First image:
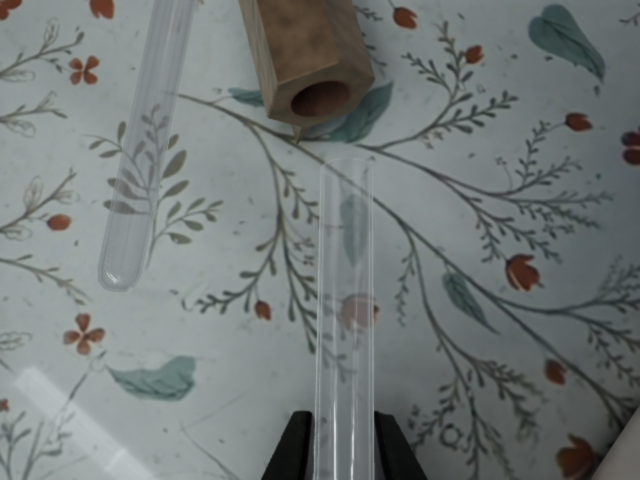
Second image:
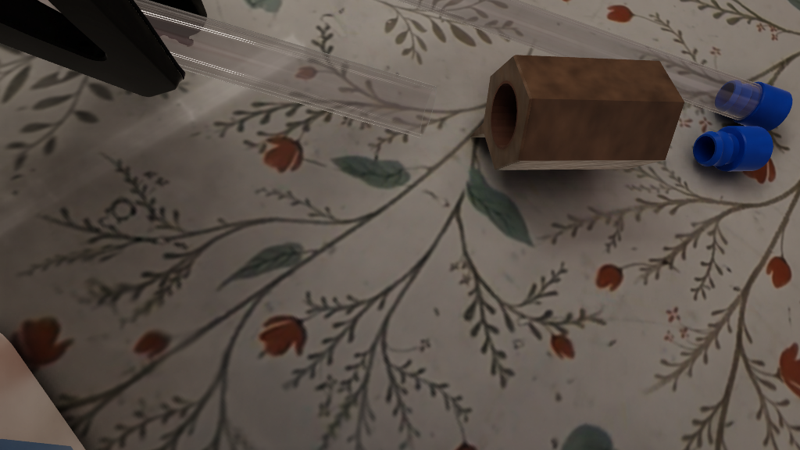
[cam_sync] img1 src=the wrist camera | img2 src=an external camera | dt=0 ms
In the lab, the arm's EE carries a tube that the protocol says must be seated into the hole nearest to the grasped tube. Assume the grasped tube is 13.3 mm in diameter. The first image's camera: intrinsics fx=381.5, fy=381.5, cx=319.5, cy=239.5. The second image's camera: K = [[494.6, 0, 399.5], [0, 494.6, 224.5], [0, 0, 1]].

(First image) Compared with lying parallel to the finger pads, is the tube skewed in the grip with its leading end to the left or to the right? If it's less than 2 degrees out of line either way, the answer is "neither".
neither

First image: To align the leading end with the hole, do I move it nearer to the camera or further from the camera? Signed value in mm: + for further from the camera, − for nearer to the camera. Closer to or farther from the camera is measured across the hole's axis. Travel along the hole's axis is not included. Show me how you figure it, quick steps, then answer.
The first image: leading end at [346, 168], hole at [320, 100]
The second image: leading end at [427, 112], hole at [503, 115]
Let g be the gap along the axis, d the offset away from the first image's camera, and s the offset to the right in the first image
s ≈ 1.9 mm
In the first image it looks 17.9 mm out along the axis: 0.88 g + 0.48 d = 17.9
In the second image it looks -0.5 mm across the axis (down is positive): 0.66 d + 0.75 s = -0.5
Solving: g = 21.9 mm, d = -2.9 mm
So: 2.9

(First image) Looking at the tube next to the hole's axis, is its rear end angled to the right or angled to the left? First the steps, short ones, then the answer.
Leading end at [346, 168]
50 mm back along its center line: [344, 373]
If it were straight, that would be at [401, 365]
The difference has a component of 55.4 px to the left
At about 4.31 px/mm, that's 55.4 / 4.31 = 12.9 mm
Its rear end leans asin(12.9 / 50) = 15° that way, so its leading end points to the right
So: left

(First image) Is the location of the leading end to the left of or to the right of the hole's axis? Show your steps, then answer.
Leading end at [346, 168], hole at [320, 100]
Gap along the axis ≈ 22.0 mm
Pushed straight in, it lands at [325, 92]
Its miss has a component of 7.0 px to the right
Scale that way ≈ 3.72 px/mm
Offset = 7.0 / 3.72 = 1.9 mm
So: right

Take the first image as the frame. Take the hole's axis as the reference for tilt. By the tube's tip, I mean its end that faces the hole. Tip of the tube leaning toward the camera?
No

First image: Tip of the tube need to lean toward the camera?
Yes
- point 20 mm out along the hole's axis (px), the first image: [338, 167]
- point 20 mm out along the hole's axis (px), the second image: [431, 114]
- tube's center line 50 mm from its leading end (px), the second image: [228, 54]
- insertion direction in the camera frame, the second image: [0.98, -0.03, 0.20]
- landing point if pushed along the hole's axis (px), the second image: [508, 113]
